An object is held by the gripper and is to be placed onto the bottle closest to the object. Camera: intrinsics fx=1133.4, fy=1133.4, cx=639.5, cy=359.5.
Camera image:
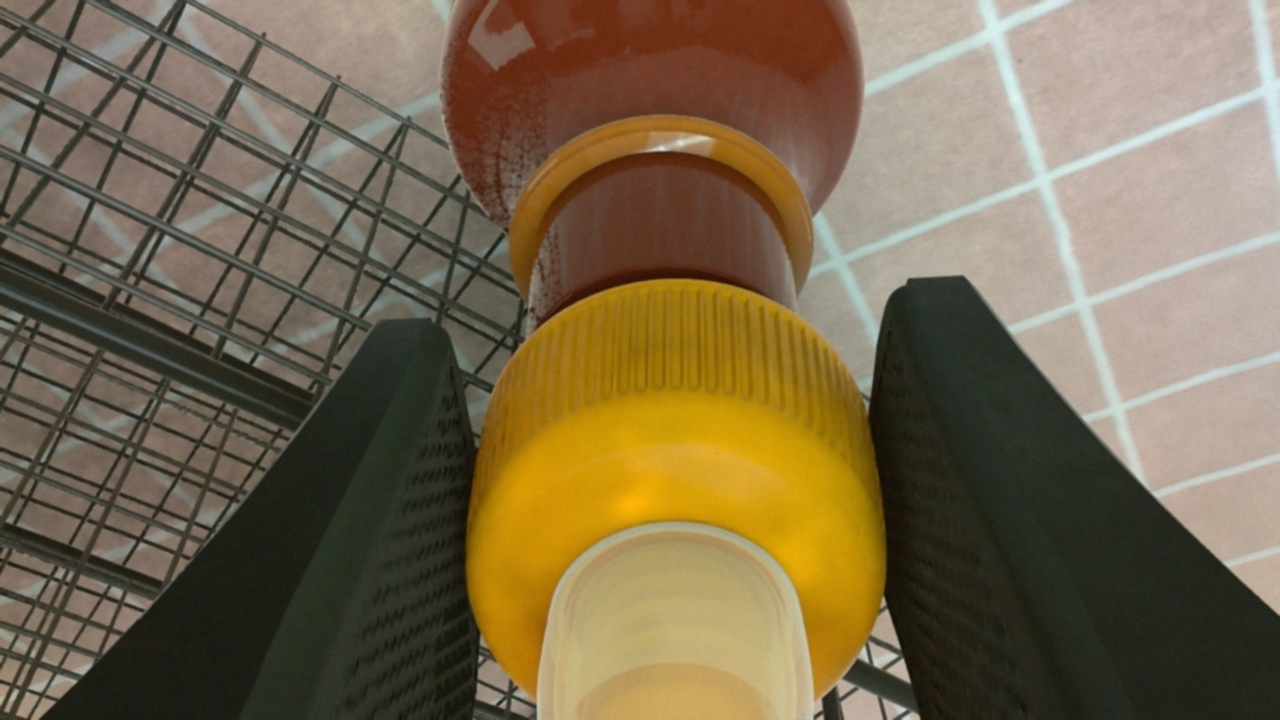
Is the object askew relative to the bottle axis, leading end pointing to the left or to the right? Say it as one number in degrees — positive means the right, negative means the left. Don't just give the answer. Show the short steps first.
Leading end at [675, 453]
20 mm back along its center line: [678, 607]
If it were straight, that would be at [683, 656]
The difference has a component of 4.0 px to the left
At about 14.33 px/mm, that's 4.0 / 14.33 = 0.3 mm
Its back end leans asin(0.3 / 20) = 1° that way, so its leading end points to the right
Answer: 1
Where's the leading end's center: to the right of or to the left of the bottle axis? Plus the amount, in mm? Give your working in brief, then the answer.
Leading end at [675, 453], bottle at [663, 377]
Gap along the axis ≈ 6.5 mm
Pushed straight on, it lands at [673, 400]
Its miss has a component of 8.4 px to the right
Scale that way ≈ 11.39 px/mm
Offset = 8.4 / 11.39 = 0.7 mm
Answer: right, 0.7 mm
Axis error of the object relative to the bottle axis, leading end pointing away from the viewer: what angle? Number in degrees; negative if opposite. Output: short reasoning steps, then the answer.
If it were straight, the object would be seen about 46° from end-on
It's seen about 32° from end-on
Its back end leans 46 - 32 = 14° toward the viewer, so its leading end points away from the viewer
Answer: 14
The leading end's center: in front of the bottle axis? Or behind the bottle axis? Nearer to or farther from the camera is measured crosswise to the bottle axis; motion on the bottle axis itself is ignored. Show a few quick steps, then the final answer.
Leading end at [675, 453], bottle at [663, 377]
Gap along the axis ≈ 6.5 mm
Pushed straight on, it lands at [673, 400]
Its miss has a component of 23.4 px away from the viewer
Scale that way ≈ 8.39 px/mm
Offset = 23.4 / 8.39 = 2.8 mm
Answer: behind
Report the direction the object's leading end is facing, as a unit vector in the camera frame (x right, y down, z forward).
[0.02, -0.45, 0.89]
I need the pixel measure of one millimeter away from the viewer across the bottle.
8.5
